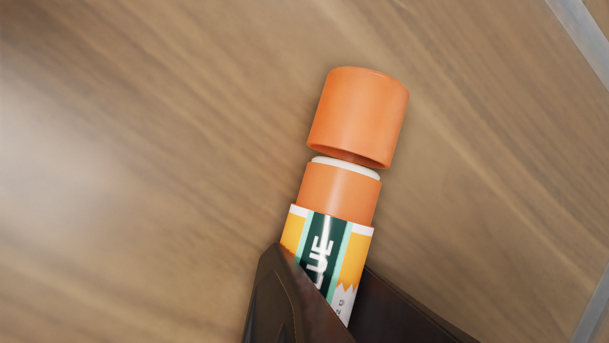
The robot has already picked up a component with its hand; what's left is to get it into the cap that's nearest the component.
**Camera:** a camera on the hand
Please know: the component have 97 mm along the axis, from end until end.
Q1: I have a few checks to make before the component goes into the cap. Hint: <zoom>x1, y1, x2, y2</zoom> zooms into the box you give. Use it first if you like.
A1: <zoom>220, 80, 460, 320</zoom>
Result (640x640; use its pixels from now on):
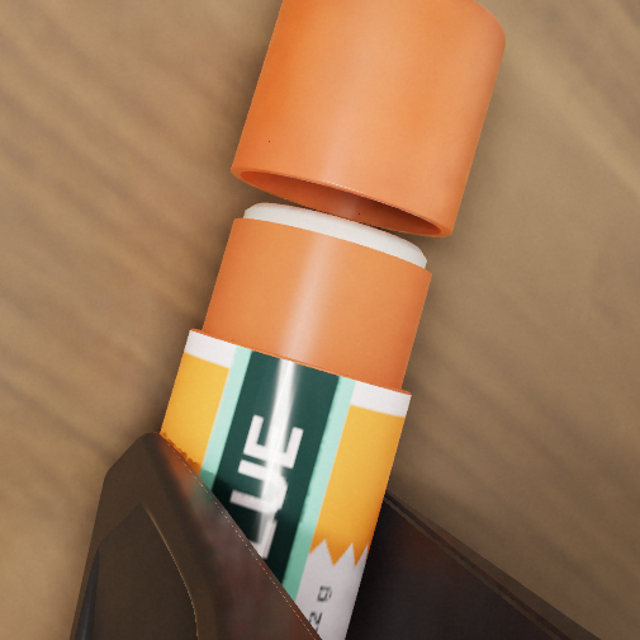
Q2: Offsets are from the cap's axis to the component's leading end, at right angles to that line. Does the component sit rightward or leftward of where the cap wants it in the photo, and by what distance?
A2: Rightward, 1 mm
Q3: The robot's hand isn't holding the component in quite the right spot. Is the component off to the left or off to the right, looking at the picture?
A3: It's off to the right.
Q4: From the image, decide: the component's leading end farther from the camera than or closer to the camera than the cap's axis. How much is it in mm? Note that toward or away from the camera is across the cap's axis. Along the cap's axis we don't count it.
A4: Farther, 2 mm
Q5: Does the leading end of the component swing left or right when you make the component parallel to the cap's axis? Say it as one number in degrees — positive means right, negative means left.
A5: 0.8
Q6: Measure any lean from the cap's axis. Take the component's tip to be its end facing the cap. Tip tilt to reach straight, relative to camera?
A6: 1.8° toward the camera.
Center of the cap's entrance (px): (339, 204)
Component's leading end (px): (337, 228)
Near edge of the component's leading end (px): (341, 216)
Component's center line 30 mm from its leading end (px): (269, 469)
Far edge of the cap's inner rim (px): (336, 215)
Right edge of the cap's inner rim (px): (441, 233)
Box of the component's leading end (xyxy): [248, 200, 428, 255]
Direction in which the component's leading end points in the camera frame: [0.28, -0.96, 0.08]
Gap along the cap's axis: 3 mm
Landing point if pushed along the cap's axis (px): (343, 207)
